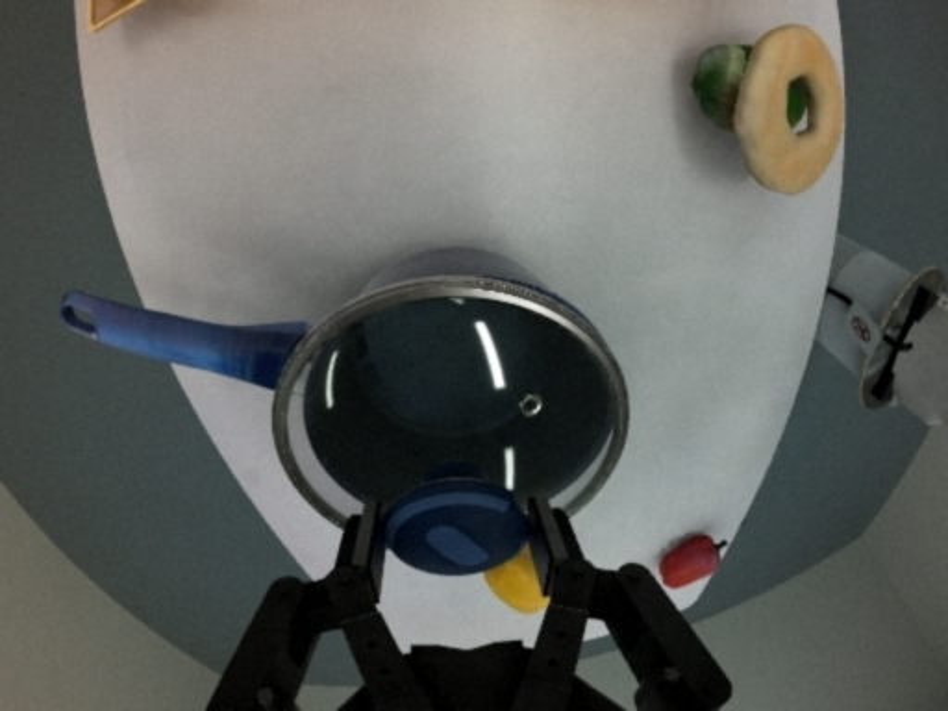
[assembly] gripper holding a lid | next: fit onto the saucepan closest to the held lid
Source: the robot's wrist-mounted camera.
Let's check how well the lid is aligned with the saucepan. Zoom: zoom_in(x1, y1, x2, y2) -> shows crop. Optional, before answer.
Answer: zoom_in(230, 70, 800, 640)
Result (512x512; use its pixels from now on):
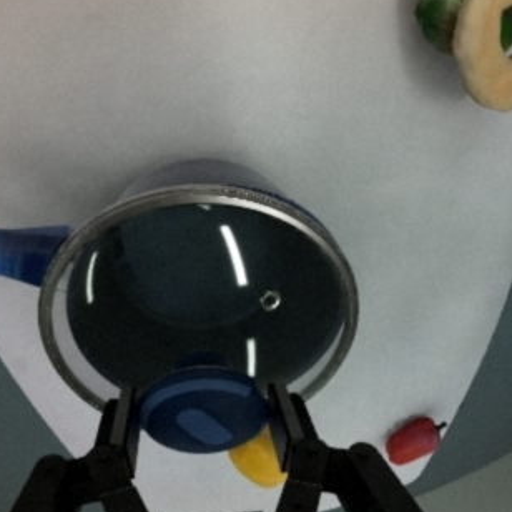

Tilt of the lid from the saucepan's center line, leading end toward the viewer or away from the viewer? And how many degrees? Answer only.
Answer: away, 1°

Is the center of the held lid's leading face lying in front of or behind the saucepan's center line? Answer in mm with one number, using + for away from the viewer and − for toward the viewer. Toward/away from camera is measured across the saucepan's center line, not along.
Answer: -9

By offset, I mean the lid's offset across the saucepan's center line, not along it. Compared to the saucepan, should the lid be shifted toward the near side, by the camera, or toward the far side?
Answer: Toward the far side, 9 mm.

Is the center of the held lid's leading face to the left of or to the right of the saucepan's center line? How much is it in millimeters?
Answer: left, 8 mm

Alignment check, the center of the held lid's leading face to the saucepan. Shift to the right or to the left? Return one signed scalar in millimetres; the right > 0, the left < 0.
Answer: 8

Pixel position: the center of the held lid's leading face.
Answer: [199, 339]

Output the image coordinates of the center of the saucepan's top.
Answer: [211, 323]

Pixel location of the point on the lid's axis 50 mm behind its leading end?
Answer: [204, 416]

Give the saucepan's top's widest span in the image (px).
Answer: 286 px

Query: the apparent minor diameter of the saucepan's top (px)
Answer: 225 px

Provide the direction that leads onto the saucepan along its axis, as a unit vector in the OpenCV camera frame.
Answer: [-0.11, -0.51, 0.86]

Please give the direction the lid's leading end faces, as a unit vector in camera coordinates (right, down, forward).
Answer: [-0.08, -0.50, 0.86]

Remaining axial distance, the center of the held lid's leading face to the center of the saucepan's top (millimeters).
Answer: 23 mm

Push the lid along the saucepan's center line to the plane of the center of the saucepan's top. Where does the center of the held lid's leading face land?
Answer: [196, 313]

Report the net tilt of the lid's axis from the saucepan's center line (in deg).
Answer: 1°
